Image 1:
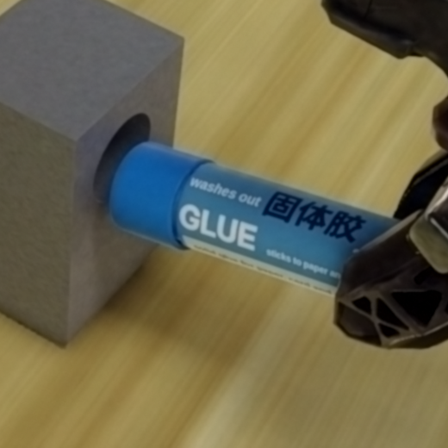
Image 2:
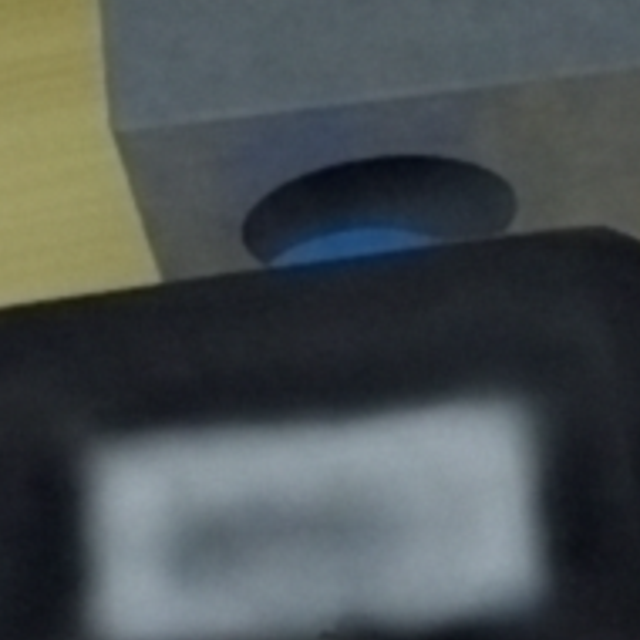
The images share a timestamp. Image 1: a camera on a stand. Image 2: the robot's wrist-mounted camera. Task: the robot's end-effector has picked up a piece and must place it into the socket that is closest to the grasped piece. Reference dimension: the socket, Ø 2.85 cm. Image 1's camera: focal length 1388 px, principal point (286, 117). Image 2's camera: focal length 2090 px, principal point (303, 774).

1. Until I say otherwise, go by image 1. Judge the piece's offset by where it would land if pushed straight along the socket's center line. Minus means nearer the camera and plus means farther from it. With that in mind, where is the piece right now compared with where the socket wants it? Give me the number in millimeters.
+2.4 mm

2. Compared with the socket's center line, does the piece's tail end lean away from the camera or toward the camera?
Toward

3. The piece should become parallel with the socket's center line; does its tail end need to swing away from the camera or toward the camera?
Away

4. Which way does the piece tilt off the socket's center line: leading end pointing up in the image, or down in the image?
Down

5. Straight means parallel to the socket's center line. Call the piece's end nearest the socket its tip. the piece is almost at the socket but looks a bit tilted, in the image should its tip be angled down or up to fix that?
its tip should be angled up.
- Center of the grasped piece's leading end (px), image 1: (137, 185)
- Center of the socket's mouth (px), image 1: (122, 157)
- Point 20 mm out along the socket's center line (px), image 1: (181, 188)
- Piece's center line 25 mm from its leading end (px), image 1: (210, 209)
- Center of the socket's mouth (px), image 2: (379, 223)
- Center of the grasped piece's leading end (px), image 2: (366, 309)
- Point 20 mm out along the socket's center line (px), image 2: (399, 405)
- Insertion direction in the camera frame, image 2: [-0.09, -0.98, 0.20]
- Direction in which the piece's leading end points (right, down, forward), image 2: [-0.05, -0.90, 0.44]
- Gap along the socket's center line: 7.1 mm
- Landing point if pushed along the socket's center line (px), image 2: (359, 247)
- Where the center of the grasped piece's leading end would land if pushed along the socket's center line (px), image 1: (116, 175)

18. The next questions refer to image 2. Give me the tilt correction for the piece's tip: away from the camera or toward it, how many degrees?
Toward the camera, 14°

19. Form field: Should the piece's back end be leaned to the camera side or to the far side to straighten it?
The back end should be leaned 14° to the far side.

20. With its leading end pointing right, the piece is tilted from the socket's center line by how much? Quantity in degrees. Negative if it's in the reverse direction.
1
